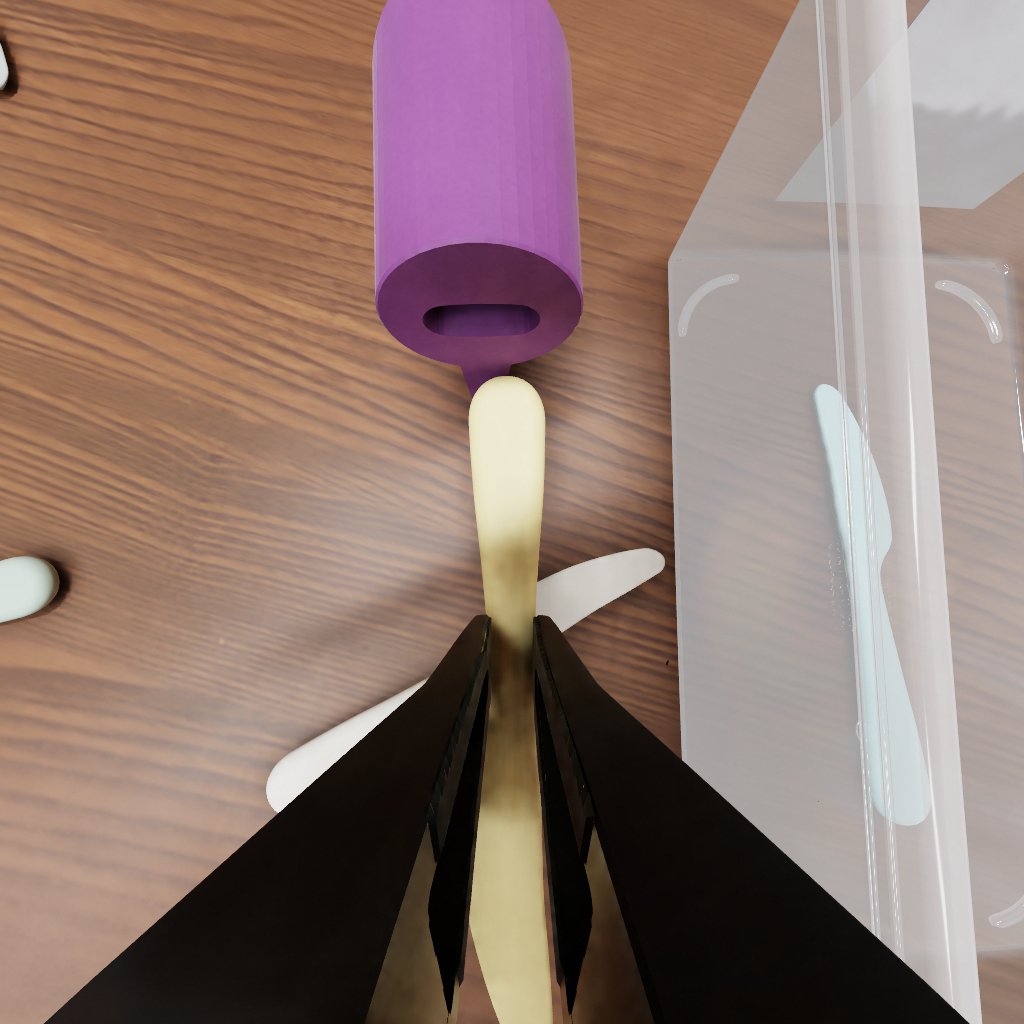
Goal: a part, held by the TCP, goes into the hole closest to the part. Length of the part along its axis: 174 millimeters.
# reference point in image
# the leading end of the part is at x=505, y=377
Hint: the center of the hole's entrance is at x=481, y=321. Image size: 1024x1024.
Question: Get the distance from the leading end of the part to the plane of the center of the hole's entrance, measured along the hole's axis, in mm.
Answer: 2.2 mm
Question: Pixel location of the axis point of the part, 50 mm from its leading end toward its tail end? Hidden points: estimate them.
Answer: x=510, y=546
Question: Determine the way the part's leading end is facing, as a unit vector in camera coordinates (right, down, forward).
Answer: [-0.03, -0.99, 0.12]
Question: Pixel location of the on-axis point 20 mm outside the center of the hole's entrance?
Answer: x=484, y=406
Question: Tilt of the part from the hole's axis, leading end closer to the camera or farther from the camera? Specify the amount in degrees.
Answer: farther, 3°
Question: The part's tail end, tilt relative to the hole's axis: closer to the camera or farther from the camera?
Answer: closer
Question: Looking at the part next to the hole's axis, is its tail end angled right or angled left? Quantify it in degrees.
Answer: left, 1°
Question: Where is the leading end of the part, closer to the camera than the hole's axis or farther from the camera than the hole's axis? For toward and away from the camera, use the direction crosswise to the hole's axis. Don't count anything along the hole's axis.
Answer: farther
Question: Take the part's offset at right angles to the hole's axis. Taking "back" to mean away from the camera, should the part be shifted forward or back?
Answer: forward
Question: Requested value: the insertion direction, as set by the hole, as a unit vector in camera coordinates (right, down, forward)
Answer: [-0.04, -1.00, 0.07]
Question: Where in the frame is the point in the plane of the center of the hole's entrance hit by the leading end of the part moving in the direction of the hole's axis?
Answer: x=505, y=370
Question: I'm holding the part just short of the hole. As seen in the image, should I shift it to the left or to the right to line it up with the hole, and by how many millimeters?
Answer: To the left, 5.7 mm
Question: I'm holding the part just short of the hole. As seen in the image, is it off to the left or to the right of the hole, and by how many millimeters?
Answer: To the right, 5.7 mm
